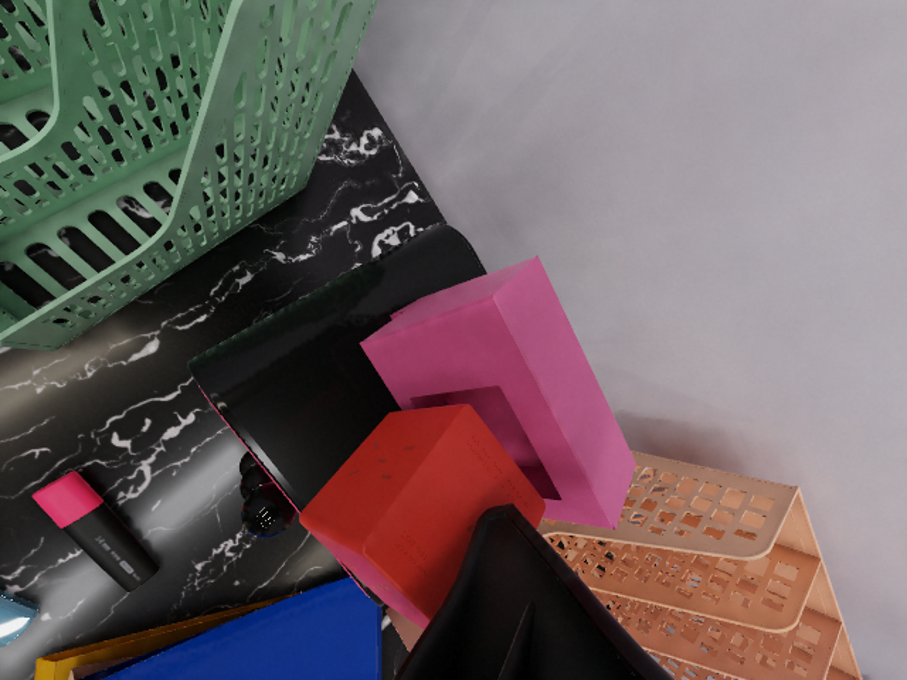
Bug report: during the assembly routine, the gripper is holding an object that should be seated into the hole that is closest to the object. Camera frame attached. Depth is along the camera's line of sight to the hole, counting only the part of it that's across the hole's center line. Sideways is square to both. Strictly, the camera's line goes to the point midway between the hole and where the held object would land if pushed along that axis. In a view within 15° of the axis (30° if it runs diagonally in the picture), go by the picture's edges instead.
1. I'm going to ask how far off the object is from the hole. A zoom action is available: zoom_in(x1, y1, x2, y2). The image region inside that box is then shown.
zoom_in(330, 320, 640, 630)
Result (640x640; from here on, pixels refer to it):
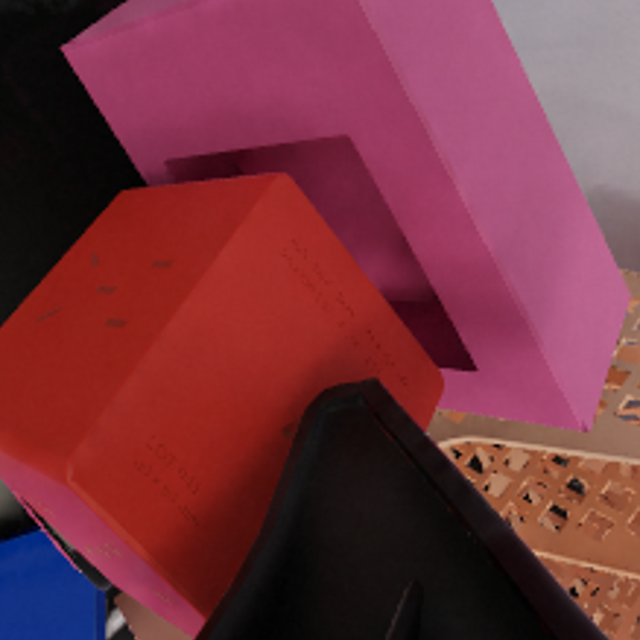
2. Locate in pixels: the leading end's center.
(275, 274)
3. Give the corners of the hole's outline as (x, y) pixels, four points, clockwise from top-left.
(162, 160), (348, 134), (480, 372), (280, 348)
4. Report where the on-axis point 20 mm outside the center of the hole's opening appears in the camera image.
(261, 324)
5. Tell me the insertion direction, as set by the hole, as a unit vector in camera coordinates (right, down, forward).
[0.55, -0.50, 0.67]
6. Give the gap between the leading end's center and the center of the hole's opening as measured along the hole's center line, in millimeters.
8.7 mm
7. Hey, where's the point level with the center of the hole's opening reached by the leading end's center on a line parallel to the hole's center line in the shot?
(295, 247)
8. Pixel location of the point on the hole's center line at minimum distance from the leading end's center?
(289, 285)
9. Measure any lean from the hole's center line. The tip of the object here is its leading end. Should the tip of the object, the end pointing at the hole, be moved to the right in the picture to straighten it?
Yes
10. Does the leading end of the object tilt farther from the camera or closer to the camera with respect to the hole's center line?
closer
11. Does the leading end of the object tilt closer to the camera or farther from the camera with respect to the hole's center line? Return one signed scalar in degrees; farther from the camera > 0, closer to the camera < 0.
-7
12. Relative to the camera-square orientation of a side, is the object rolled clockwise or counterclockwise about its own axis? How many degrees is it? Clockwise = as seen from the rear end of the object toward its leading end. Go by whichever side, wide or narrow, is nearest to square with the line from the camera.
clockwise, 33 deg
